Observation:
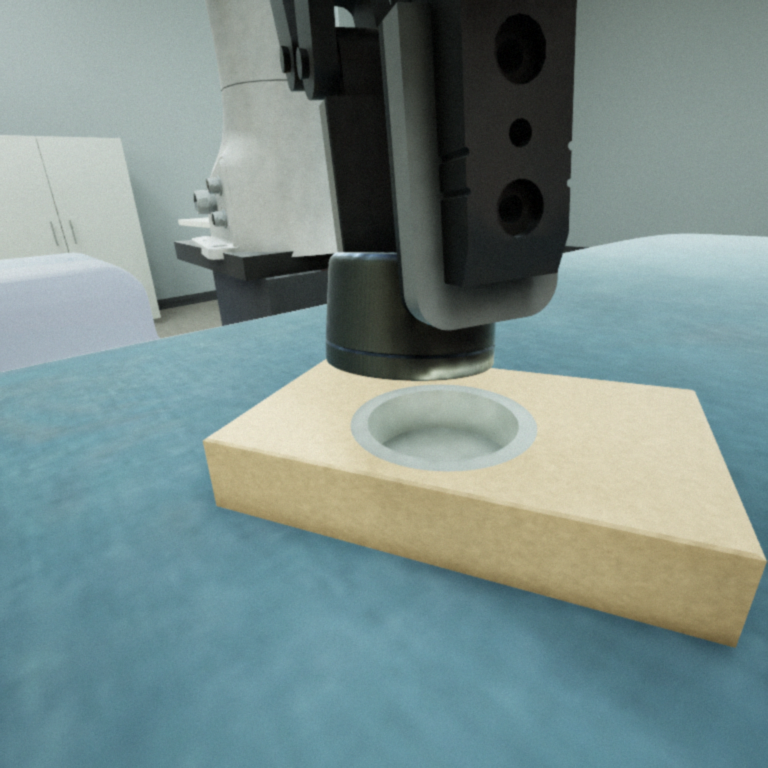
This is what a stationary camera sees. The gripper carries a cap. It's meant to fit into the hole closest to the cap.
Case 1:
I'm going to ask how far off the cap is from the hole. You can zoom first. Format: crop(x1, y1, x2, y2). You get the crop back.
crop(160, 200, 610, 650)
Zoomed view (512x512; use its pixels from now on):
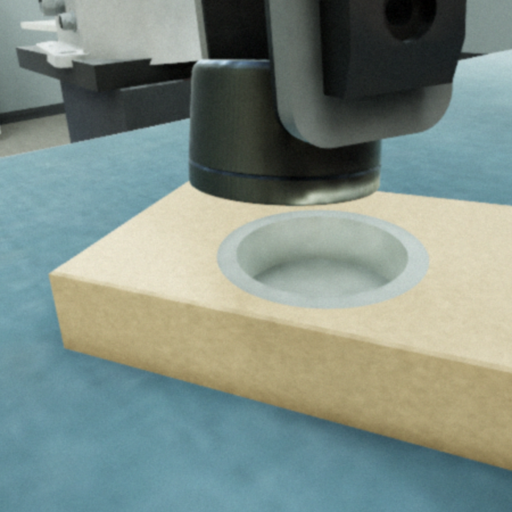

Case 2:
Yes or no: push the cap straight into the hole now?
No. Swing the cap's upper end 2° left and 8° towards the camera, pivoting on its leading end. Shift the cap 7 mm right and 18 mm away from the camera. Then push it straight in.

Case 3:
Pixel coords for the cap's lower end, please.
[283, 182]

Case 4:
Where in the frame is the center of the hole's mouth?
[320, 250]

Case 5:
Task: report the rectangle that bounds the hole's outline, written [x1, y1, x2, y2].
[236, 216, 407, 295]

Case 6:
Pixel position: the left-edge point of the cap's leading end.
[190, 178]

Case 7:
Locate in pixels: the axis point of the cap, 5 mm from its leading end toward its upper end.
[284, 151]

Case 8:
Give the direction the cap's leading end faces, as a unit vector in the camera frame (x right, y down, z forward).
[-0.02, 0.96, 0.27]

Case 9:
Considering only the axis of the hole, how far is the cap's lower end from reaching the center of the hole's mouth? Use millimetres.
22 mm

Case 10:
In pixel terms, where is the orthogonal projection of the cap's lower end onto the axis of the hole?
[321, 150]

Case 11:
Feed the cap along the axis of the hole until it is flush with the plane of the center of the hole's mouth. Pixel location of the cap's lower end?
[285, 296]
